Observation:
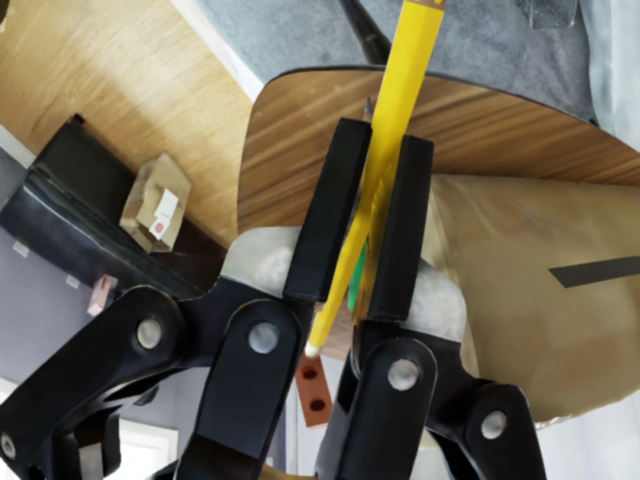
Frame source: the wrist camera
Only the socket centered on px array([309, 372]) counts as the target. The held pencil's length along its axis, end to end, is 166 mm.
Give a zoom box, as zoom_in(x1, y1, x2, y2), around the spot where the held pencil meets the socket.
zoom_in(250, 310, 350, 410)
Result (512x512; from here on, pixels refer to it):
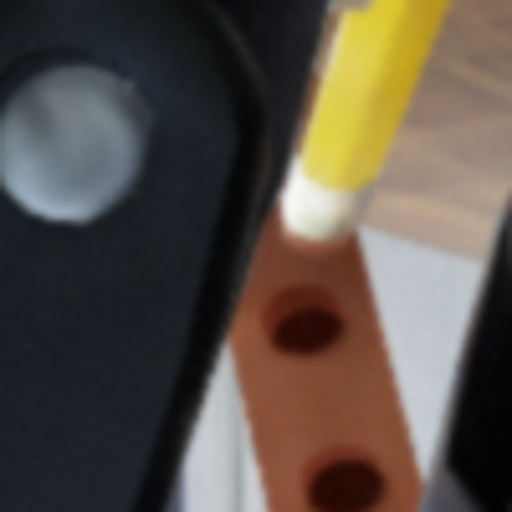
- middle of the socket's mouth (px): [302, 320]
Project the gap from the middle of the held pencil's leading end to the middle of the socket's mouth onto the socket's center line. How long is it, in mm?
Can't tell exactly from nearly end-on: about 4 to 23 mm. A side view would settle it.
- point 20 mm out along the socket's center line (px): [285, 273]
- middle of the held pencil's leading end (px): [315, 228]
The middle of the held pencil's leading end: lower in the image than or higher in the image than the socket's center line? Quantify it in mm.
higher, 6.7 mm
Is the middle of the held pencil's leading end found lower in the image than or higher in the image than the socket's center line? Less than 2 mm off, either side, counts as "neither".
higher
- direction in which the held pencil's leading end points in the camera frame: [-0.14, 0.64, 0.75]
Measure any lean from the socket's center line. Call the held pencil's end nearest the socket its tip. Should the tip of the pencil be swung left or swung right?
It should be swung right.
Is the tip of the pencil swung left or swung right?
It's swung left.
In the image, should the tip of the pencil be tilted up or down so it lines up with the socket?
up
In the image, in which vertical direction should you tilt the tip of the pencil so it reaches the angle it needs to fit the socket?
Up
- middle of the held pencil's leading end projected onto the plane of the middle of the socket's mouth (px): [323, 257]
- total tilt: 11.9 degrees
